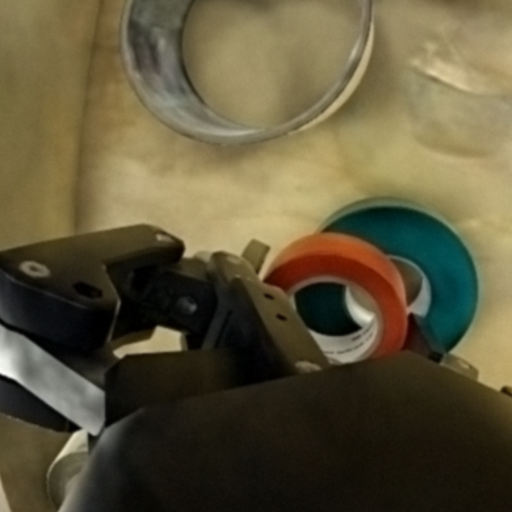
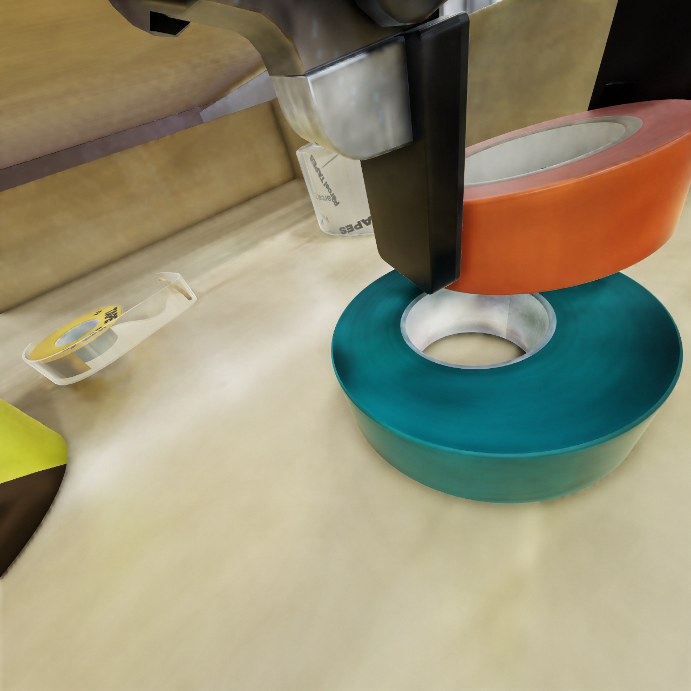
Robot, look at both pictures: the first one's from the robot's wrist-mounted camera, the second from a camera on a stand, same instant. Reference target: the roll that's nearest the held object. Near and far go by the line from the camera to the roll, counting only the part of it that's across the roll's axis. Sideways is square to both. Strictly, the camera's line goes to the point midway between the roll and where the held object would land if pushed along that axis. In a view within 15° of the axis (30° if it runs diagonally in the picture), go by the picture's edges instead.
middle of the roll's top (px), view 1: (386, 298)
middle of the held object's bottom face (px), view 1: (333, 298)
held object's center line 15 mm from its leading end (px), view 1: (329, 319)
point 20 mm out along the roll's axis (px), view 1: (388, 319)
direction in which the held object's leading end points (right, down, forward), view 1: [0.01, -0.46, 0.89]
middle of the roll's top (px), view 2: (470, 315)
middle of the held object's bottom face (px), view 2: (521, 236)
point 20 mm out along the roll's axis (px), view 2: (471, 237)
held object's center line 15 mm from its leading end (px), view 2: (521, 170)
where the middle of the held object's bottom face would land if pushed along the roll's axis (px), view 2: (516, 275)
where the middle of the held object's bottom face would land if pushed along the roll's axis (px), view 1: (335, 288)
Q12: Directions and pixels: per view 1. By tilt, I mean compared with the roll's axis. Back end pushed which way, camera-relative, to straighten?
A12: Toward the camera.
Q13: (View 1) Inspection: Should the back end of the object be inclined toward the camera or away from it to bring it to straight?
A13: The back end should be inclined 5° toward the camera.
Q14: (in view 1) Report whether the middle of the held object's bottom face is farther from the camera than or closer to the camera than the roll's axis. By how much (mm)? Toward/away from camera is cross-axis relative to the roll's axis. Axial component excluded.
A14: closer, 3 mm
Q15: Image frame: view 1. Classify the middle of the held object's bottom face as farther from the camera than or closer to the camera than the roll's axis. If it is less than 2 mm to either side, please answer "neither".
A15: closer
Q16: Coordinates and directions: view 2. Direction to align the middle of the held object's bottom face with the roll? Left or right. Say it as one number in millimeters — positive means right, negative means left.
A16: -10
